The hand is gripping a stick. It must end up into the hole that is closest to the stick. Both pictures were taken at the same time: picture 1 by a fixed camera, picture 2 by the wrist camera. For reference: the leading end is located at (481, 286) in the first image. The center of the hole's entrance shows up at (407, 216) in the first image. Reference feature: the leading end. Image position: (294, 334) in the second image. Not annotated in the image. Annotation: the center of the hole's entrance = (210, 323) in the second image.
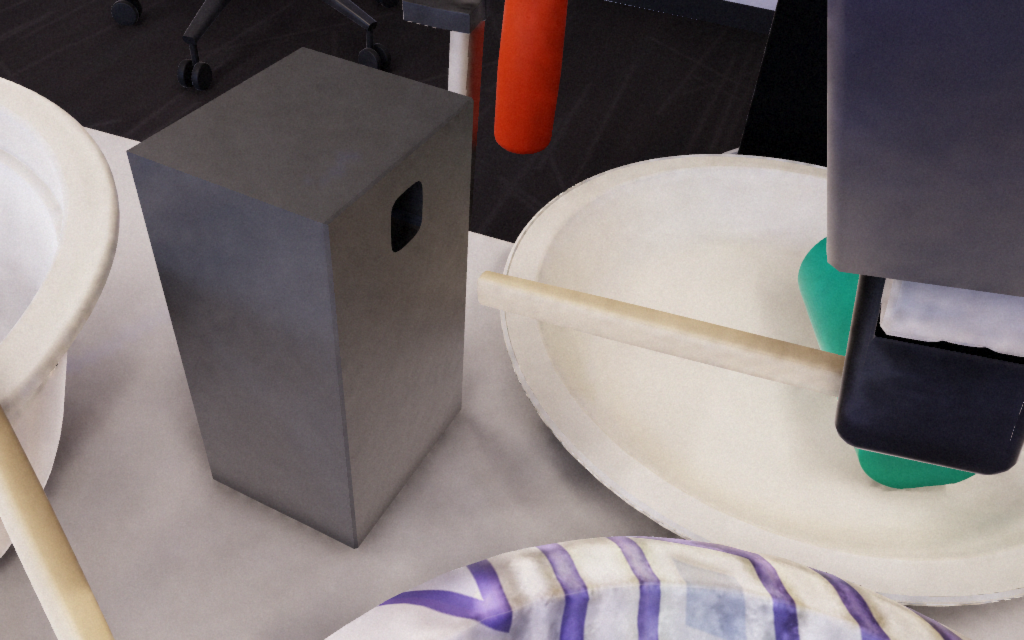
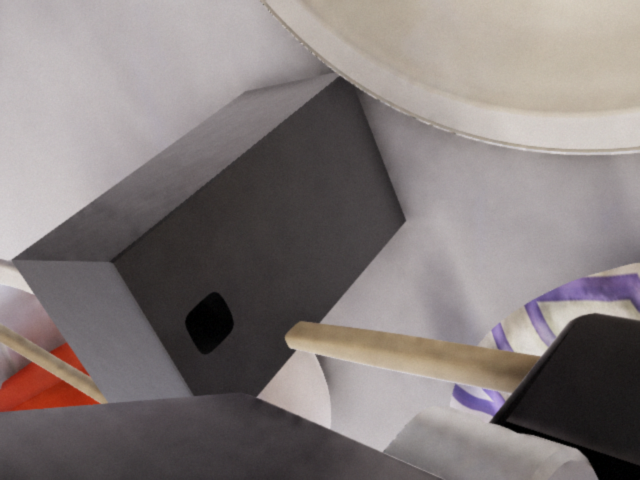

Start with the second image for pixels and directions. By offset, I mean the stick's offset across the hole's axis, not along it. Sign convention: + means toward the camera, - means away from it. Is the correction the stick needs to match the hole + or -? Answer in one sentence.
The correction is +.

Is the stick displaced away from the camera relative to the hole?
Yes

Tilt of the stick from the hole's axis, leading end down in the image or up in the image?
Up

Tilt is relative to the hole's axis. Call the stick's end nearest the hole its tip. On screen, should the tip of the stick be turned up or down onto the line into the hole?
down

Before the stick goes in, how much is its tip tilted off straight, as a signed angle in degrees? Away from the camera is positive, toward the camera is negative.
+6°
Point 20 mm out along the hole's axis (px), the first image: (517, 256)
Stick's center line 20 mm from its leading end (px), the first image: (602, 317)
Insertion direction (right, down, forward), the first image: [-0.89, -0.34, 0.29]
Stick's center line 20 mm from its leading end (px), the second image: (374, 348)
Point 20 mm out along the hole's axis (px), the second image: (285, 330)
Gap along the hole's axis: 16.3 mm
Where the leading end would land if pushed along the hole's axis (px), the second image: (234, 328)
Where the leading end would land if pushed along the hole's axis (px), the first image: (391, 253)

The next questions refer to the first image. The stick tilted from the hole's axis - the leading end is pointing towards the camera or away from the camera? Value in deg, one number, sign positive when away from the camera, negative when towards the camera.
+2

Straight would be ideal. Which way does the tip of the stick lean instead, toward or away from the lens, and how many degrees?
Away from the lens, 2°
